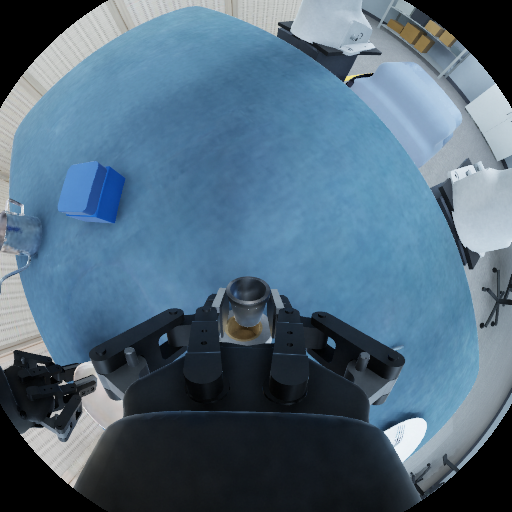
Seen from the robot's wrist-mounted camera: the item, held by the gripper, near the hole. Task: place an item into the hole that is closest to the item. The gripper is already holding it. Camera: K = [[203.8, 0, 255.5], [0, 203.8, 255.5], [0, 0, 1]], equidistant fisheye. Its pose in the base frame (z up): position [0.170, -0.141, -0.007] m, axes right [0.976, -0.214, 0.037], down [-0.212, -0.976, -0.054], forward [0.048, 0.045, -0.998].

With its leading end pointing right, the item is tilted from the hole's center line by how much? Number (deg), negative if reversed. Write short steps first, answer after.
Leading end at (247, 318)
30 mm back along its center line: (248, 290)
If it were straight, that would be at (248, 288)
The difference has a component of 0.1 px left
At about 1.39 px/mm, that's 0.1 / 1.39 = 0.1 mm
Its rear end leans asin(0.1 / 30) = 0° that way
So: 0
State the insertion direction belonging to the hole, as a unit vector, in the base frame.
[-0.20, -0.84, -0.50]
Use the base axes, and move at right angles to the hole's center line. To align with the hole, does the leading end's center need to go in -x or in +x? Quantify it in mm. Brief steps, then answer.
Move right ≈ -3.6 mm, along [0.97, -0.23, -0.01]
Move away from the camera ≈ 0.1 mm, along [0.10, 0.49, -0.86]
x: -3.6 × 0.97 + 0.1 × 0.1 = -3.5 mm
So: -x, 3.5 mm
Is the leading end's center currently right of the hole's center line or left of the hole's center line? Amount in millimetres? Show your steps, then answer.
Leading end at (247, 318), hole at (243, 327)
Gap along the axis ≈ 10.6 mm
Pushed straight in, it lands at (247, 327)
Its miss has a component of 4.3 px right
Scale that way ≈ 1.19 px/mm
Offset = 4.3 / 1.19 = 3.6 mm
So: Right, 3.6 mm
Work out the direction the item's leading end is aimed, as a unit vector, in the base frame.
[-0.19, -0.82, -0.54]
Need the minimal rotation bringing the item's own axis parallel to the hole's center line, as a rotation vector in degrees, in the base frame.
[-3, 1, 0]
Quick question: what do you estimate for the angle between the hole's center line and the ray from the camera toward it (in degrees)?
43 degrees
